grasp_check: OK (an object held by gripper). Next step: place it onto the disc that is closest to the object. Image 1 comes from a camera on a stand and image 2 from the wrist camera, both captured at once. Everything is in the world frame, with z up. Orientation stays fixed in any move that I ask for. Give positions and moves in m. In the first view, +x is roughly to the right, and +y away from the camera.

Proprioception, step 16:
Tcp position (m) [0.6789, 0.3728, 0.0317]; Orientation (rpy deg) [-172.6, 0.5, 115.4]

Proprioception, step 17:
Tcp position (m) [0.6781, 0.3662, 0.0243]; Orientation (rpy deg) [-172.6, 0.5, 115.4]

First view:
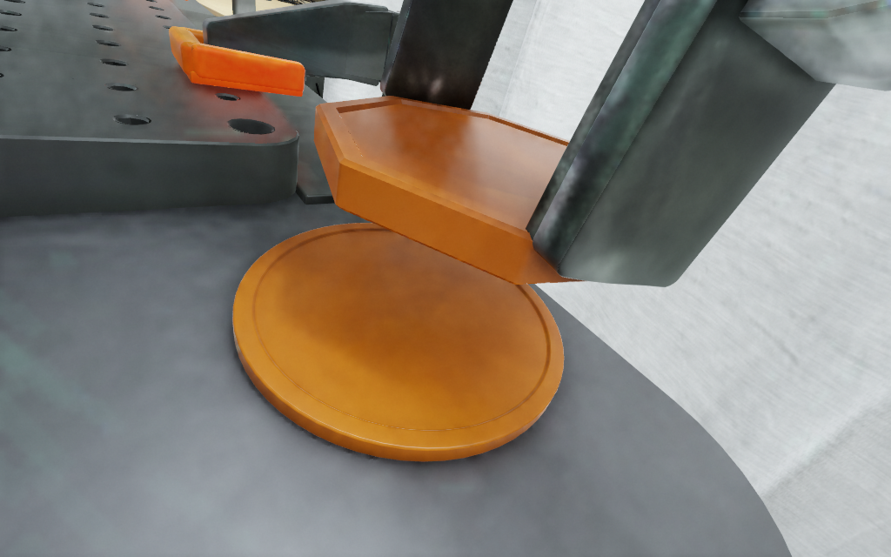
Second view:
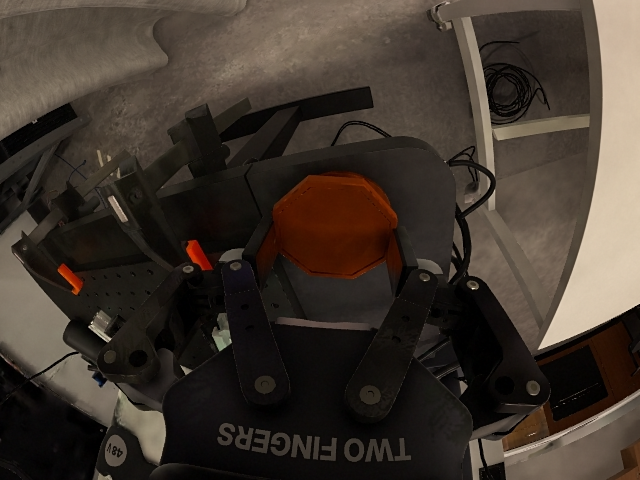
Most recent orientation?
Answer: [-172.6, 0.5, 115.4]
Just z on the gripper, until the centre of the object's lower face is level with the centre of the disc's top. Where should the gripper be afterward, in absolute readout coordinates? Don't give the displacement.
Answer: [0.6781, 0.3662, -0.0009]
